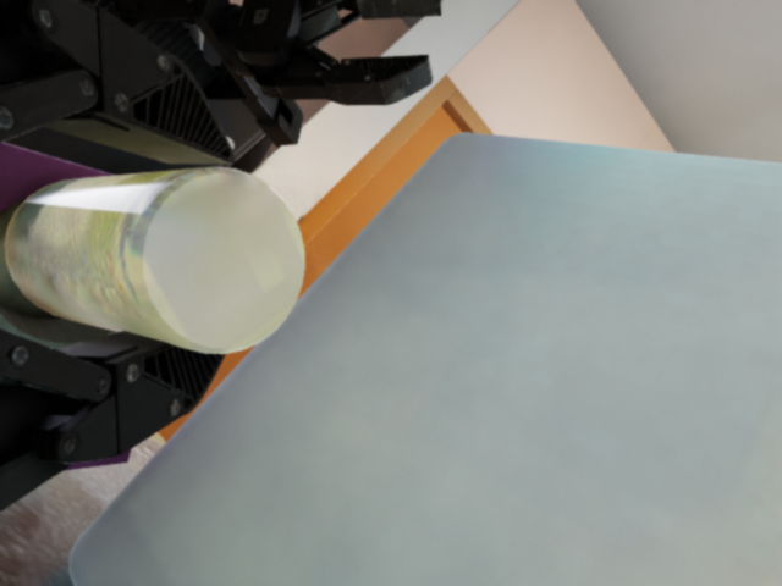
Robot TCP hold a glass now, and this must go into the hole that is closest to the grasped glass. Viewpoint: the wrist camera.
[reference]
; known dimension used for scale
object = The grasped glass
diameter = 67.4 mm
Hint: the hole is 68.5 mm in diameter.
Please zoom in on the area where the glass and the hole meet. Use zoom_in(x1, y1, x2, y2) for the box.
zoom_in(0, 90, 460, 550)
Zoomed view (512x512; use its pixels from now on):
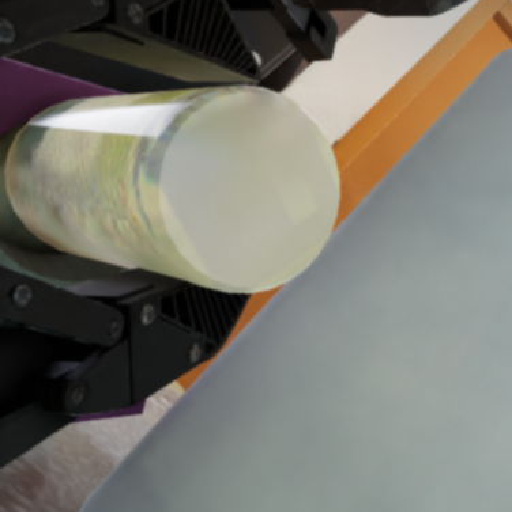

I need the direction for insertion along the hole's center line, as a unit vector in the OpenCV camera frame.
[-0.71, -0.28, 0.65]

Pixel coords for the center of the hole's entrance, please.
[88, 206]

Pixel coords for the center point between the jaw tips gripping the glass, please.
[237, 185]

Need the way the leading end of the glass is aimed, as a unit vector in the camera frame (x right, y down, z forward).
[-0.73, -0.08, 0.67]

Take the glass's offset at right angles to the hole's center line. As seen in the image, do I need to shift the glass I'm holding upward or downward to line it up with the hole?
downward

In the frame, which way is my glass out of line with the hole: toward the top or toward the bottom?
top

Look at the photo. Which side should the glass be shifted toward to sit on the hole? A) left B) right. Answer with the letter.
A

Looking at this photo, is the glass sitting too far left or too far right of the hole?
It's sitting too far right.

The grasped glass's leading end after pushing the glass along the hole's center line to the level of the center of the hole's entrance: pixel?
[100, 175]

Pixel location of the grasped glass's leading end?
[105, 179]

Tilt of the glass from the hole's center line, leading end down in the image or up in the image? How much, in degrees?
Down, 11°

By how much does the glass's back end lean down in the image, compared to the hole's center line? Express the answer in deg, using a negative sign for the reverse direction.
-11

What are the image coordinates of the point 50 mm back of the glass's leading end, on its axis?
[149, 182]

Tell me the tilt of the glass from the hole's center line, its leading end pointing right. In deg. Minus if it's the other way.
-3
